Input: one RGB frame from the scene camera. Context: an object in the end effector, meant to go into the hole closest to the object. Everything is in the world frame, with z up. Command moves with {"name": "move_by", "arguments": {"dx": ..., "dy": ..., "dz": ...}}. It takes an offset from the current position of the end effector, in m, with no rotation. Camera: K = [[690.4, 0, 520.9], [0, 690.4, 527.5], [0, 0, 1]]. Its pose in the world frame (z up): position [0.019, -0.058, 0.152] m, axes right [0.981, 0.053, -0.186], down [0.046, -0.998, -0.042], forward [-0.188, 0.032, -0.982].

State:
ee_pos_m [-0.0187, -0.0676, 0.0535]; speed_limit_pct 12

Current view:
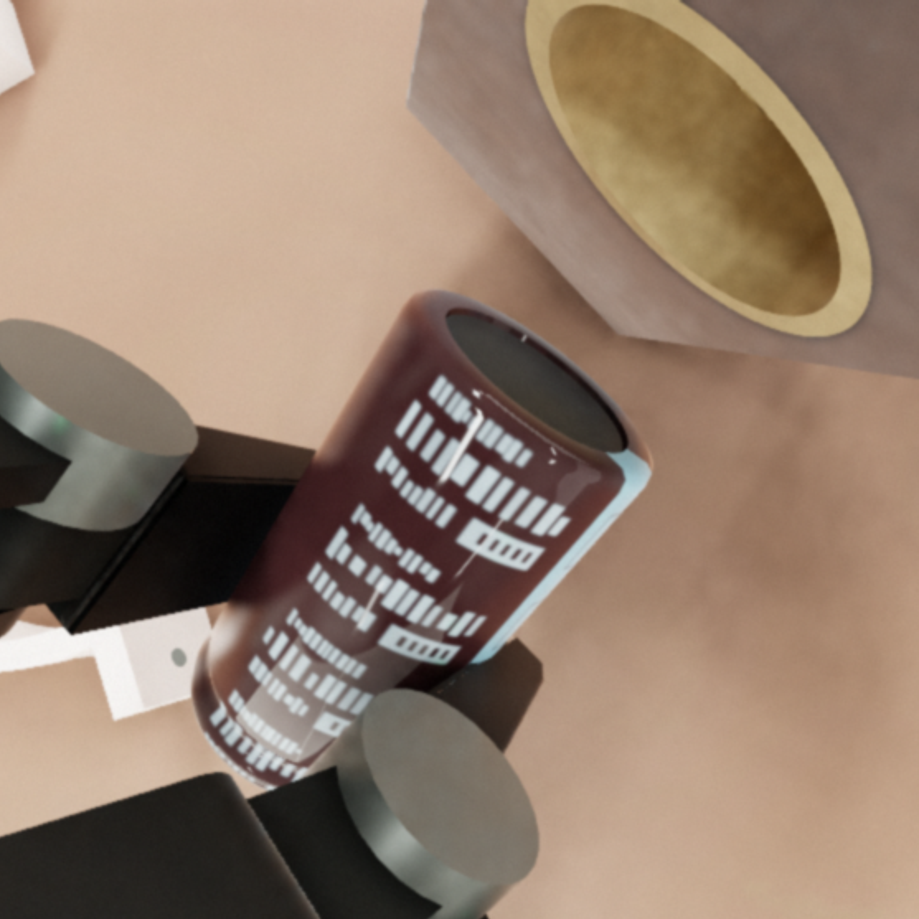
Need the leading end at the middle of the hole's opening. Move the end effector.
{"name": "move_by", "arguments": {"dx": 0.0143, "dy": 0.0199, "dz": 0.0018}}
